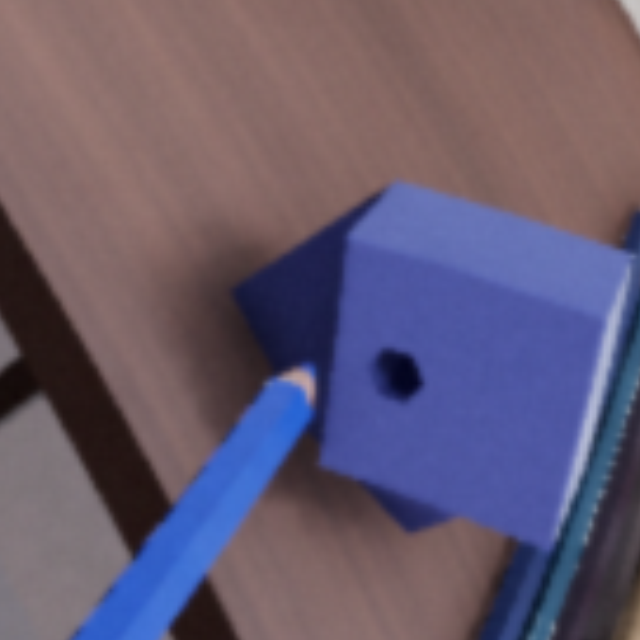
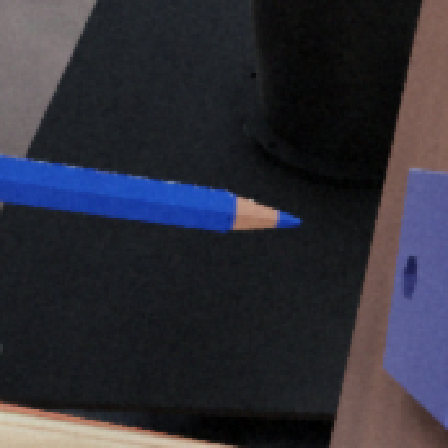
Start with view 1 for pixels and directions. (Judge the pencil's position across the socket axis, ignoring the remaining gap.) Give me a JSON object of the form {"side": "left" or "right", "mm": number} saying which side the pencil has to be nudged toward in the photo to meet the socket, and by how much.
{"side": "right", "mm": 8.6}
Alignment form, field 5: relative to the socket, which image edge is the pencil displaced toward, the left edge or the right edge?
Left edge
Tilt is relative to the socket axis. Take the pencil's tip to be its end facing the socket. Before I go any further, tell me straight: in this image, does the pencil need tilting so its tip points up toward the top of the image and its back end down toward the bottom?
Yes
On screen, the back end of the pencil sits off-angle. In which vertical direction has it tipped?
Up
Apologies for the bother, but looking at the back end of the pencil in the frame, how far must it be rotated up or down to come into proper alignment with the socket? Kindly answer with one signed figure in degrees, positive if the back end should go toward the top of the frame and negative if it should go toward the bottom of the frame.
-2°
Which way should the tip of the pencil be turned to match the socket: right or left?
Right
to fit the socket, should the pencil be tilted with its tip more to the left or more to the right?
right
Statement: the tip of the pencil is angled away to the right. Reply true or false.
false
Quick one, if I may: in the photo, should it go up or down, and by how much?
Down, 5.0 mm
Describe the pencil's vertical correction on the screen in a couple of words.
Move it down
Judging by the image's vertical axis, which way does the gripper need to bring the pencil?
Down
